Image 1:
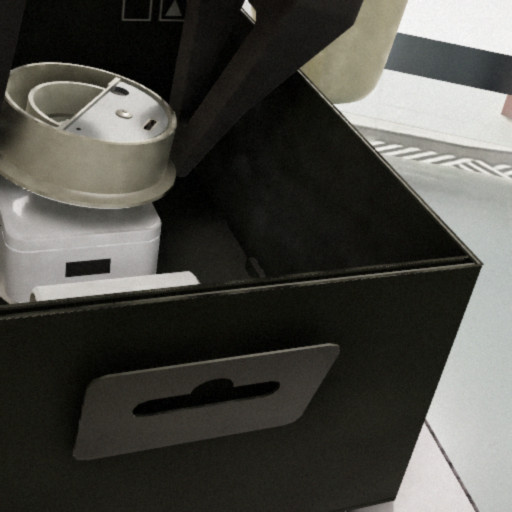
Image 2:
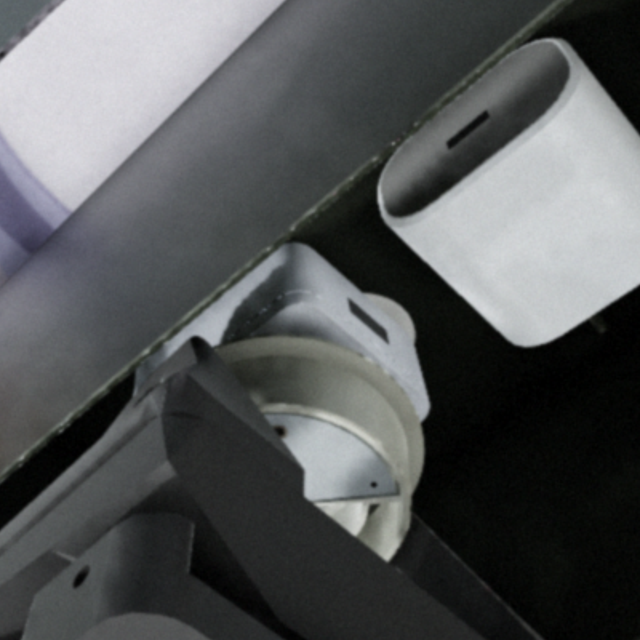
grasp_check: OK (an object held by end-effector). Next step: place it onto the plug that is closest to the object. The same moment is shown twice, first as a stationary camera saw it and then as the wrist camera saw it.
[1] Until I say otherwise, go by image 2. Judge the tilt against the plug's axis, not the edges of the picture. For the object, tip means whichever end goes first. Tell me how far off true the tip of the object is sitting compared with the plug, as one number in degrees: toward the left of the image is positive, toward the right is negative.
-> -5°

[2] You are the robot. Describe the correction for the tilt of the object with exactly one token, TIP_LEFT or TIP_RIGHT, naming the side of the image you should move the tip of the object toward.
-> TIP_LEFT

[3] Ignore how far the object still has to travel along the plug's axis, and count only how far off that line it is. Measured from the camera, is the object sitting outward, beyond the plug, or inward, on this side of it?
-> Inward

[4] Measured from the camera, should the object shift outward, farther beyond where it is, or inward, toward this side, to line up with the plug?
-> Outward

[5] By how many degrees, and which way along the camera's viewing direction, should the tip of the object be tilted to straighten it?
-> 7° toward the camera

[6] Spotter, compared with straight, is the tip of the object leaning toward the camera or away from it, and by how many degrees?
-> Away from the camera, 7°
